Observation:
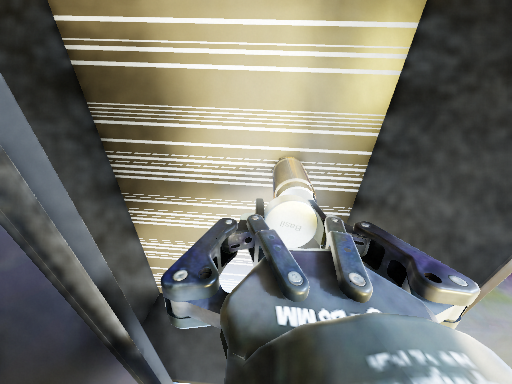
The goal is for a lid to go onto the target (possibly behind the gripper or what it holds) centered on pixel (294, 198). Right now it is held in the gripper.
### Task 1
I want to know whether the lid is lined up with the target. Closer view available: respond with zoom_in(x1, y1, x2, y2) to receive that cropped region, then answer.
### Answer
zoom_in(240, 160, 340, 260)
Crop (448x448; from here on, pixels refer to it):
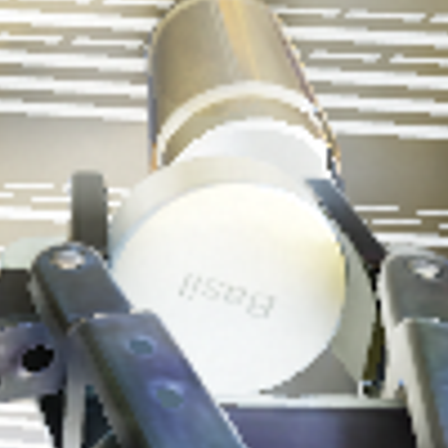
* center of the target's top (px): (244, 172)
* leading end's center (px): (213, 259)
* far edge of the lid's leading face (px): (235, 353)
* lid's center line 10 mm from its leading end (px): (222, 285)
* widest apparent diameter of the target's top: 186 px
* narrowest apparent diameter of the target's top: 156 px
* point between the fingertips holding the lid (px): (195, 209)
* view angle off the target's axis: 31 deg
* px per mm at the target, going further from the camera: 3.7
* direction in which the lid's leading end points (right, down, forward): [0.00, -0.33, 0.95]
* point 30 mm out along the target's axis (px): (263, 248)
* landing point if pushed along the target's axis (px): (199, 169)
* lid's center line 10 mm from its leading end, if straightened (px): (218, 292)
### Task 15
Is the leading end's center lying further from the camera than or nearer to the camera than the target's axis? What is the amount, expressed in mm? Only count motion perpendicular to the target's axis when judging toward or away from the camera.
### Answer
3.0 mm nearer
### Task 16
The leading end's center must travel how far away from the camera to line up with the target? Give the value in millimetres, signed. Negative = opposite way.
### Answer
3.0
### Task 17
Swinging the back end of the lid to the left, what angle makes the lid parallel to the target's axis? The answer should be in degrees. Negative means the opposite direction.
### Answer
6
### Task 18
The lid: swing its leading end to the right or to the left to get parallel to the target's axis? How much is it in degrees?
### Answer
6 deg right
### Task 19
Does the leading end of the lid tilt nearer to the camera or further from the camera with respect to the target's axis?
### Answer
further
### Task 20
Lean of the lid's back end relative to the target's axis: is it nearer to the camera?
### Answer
yes
